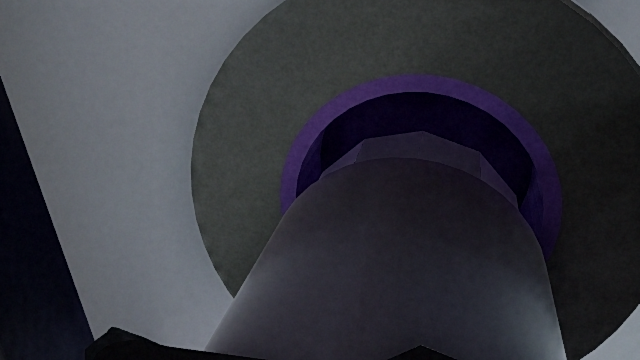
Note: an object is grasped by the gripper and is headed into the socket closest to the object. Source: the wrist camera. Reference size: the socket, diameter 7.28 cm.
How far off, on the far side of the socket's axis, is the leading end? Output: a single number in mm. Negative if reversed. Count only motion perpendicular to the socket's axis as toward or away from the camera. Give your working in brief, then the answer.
Leading end at (411, 232), socket at (414, 209)
Gap along the axis ≈ 3.0 mm
Pushed straight in, it lands at (412, 228)
Its miss has a component of 18.2 px away from the camera
Scale that way ≈ 2.99 px/mm
Offset = 18.2 / 2.99 = 6.1 mm
Answer: +6.1
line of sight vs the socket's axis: 25°
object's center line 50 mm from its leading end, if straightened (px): (393, 331)
